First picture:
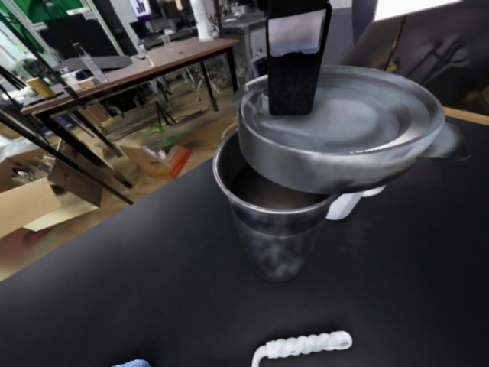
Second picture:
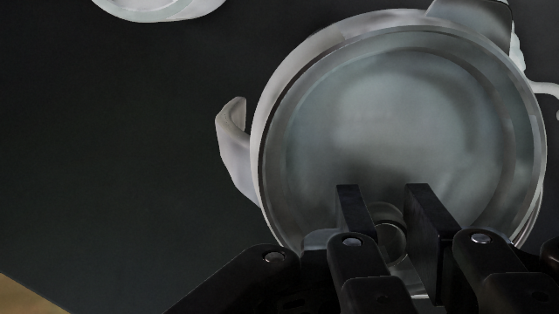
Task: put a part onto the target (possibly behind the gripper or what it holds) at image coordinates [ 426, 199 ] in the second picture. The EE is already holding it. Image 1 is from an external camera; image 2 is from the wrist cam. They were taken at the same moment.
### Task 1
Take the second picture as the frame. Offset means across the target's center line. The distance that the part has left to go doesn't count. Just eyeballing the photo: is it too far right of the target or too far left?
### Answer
It's too far left.

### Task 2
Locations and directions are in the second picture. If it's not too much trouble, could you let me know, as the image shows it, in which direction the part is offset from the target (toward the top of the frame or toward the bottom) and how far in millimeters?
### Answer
Toward the top of the frame, 20 mm

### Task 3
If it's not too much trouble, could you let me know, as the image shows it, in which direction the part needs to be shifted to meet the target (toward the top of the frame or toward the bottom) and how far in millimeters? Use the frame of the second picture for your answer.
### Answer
Toward the bottom of the frame, 20 mm
